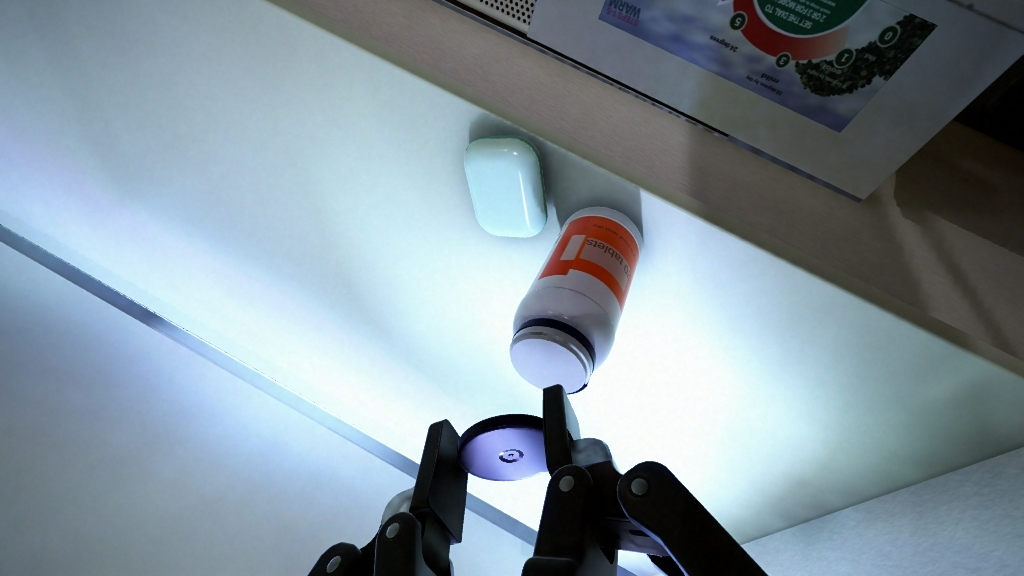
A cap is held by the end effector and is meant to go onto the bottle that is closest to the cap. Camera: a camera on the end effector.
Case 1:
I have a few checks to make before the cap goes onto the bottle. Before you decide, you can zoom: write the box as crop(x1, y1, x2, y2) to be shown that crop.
crop(390, 280, 640, 530)
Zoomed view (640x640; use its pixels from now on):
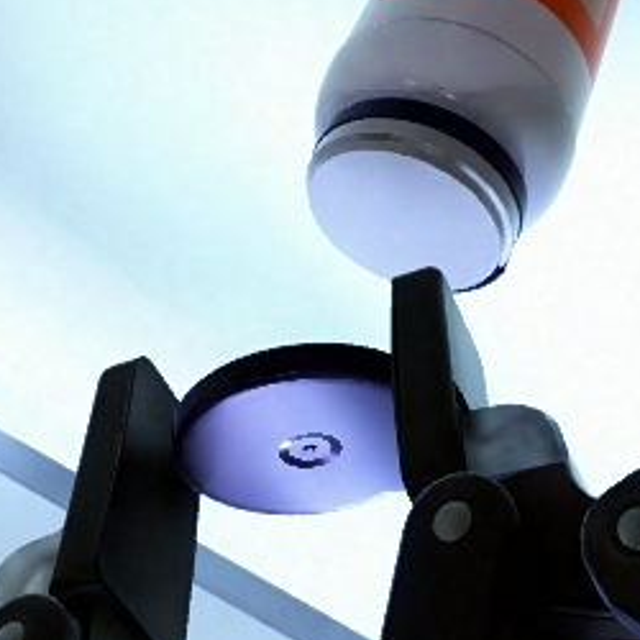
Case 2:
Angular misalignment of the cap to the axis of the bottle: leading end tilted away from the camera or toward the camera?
Away
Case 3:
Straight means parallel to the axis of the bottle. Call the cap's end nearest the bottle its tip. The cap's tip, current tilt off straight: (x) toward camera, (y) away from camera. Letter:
y
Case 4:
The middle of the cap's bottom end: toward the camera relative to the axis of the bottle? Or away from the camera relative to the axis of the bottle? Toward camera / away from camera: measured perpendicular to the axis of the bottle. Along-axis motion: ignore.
Toward
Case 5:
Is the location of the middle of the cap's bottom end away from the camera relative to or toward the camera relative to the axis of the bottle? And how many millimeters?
Toward, 4.3 mm
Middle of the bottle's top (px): (401, 224)
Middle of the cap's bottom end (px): (311, 420)
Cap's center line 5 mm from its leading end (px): (313, 453)
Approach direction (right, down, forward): [0.38, -0.61, 0.70]
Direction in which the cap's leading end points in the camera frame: [-0.07, -0.64, 0.76]
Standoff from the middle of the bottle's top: 41.8 mm
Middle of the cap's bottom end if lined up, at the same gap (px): (308, 435)
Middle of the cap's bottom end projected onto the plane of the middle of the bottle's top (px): (404, 209)
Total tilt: 26°
